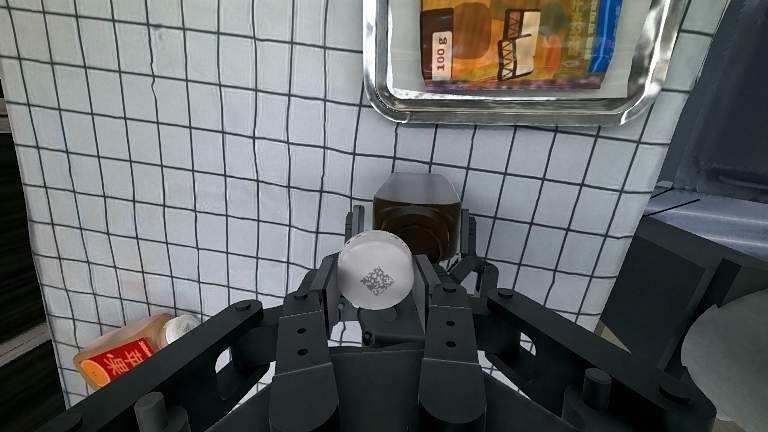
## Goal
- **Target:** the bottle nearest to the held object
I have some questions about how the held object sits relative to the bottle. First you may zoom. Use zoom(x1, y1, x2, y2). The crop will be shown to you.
zoom(280, 170, 500, 390)
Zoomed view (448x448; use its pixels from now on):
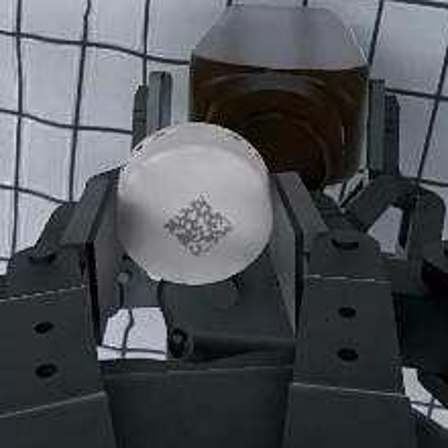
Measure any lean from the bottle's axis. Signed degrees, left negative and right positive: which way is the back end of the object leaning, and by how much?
+8.6°
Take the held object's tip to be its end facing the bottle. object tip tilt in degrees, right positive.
-8.6
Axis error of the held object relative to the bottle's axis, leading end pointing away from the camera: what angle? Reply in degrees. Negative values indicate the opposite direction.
-3.1
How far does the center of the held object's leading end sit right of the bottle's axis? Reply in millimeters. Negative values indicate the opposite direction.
-20
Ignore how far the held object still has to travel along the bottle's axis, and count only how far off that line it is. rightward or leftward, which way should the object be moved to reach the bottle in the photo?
rightward
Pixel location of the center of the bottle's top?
(273, 167)
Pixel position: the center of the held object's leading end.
(194, 192)
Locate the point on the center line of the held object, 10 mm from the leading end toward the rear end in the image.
(194, 213)
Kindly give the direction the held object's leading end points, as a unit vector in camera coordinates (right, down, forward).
[-0.04, -0.35, 0.94]
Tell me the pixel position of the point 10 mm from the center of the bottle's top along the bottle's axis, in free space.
(273, 182)
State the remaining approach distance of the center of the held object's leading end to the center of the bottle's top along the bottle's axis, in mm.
24 mm
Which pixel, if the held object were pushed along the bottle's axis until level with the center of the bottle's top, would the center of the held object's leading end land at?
(205, 157)
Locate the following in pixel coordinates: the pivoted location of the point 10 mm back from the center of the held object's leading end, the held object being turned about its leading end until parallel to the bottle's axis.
(188, 210)
